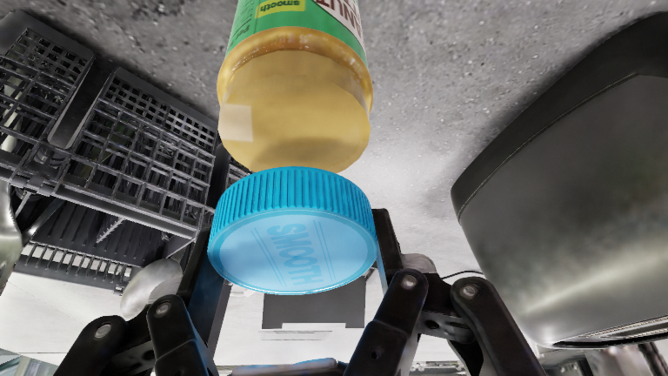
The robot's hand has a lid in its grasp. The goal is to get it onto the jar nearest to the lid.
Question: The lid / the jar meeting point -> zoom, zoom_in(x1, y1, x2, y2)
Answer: zoom_in(160, 0, 490, 330)
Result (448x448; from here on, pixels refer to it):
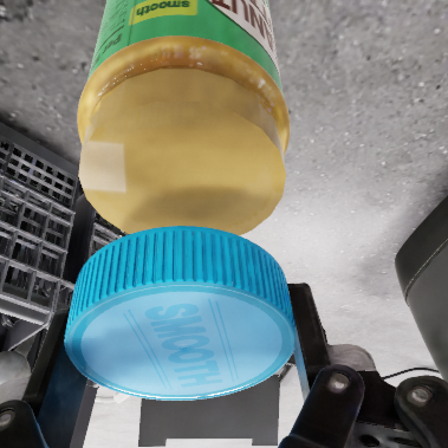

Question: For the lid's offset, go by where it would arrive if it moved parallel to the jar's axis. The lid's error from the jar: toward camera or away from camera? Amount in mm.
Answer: Away from camera, 28 mm.

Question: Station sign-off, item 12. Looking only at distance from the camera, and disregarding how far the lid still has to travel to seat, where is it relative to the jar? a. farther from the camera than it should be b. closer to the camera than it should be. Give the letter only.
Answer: a

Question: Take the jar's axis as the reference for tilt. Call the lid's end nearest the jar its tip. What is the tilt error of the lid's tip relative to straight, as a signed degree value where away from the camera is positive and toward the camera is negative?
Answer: +6.9°

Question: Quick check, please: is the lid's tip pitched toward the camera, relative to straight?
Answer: No

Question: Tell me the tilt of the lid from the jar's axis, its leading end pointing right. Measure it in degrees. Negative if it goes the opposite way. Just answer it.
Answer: -1.2

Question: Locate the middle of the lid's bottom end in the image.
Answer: [184, 299]

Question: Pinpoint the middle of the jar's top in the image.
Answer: [184, 186]

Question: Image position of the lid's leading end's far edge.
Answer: [182, 352]

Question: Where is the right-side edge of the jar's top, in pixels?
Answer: [284, 191]

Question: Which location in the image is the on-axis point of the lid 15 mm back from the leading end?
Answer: [183, 337]

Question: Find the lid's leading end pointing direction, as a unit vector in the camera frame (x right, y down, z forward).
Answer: [-0.07, -0.75, 0.66]

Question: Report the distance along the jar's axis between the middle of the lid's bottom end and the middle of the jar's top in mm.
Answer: 26 mm

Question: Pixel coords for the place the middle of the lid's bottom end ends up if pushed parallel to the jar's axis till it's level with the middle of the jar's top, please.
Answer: [185, 238]
